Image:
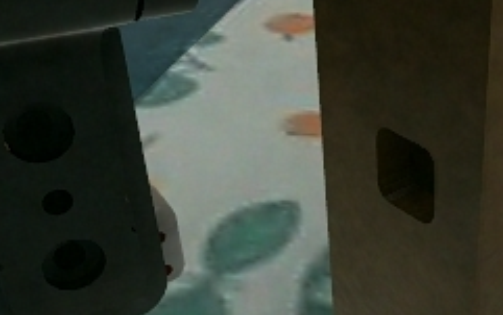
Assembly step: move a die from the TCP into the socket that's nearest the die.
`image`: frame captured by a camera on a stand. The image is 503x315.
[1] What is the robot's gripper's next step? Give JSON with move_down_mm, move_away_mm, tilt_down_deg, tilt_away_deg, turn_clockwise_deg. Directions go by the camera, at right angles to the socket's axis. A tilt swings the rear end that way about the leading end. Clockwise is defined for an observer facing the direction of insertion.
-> {"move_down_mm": 6.9, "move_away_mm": -4.3, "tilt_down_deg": 6, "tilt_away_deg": -8, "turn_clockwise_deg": 1}
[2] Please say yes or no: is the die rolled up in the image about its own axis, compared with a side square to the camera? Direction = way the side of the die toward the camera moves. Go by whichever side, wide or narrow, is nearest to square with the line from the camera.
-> no
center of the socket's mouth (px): (404, 176)
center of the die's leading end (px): (171, 225)
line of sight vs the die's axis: 78°
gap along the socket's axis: 37 mm
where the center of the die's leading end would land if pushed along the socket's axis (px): (374, 143)
